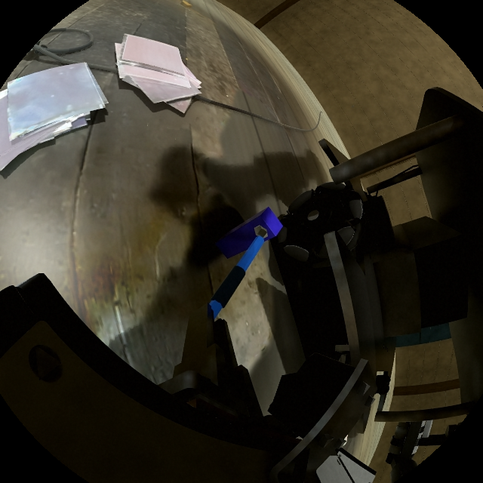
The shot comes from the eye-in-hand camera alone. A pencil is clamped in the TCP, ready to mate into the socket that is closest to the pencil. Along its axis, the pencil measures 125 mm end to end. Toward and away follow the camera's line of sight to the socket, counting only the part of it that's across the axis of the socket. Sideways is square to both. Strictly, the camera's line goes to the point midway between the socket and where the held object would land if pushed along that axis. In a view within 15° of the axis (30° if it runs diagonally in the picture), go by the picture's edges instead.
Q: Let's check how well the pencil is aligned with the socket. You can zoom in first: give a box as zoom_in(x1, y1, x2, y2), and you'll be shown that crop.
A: zoom_in(220, 190, 320, 290)
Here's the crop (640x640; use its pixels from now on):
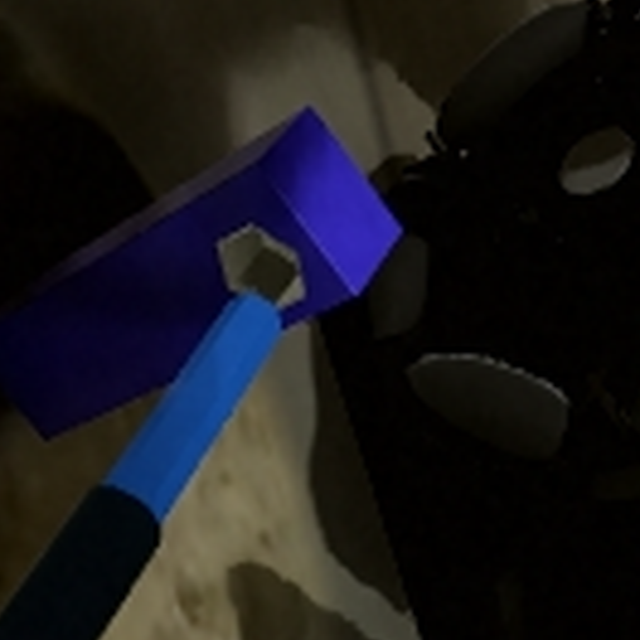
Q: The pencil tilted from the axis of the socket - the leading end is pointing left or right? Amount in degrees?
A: Left, 4°
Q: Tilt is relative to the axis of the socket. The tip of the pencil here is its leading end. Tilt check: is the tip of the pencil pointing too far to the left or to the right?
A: left
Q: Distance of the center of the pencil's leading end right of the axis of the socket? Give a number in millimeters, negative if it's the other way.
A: 4
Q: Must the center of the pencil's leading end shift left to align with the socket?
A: Yes
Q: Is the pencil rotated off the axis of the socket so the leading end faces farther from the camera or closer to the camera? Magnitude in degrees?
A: 0°
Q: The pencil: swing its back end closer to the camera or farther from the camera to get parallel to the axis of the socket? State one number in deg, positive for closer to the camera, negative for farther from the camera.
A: 0
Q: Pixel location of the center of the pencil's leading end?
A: (255,316)
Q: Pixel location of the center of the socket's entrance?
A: (261,270)
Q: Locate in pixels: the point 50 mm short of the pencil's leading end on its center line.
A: (103,546)
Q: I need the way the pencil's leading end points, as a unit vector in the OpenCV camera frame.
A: [0.45, -0.59, 0.67]
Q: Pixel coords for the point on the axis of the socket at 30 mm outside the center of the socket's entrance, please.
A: (168,382)
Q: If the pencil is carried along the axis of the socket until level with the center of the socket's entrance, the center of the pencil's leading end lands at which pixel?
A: (270,297)
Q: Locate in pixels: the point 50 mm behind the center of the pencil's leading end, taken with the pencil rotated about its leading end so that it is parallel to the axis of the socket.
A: (84,530)
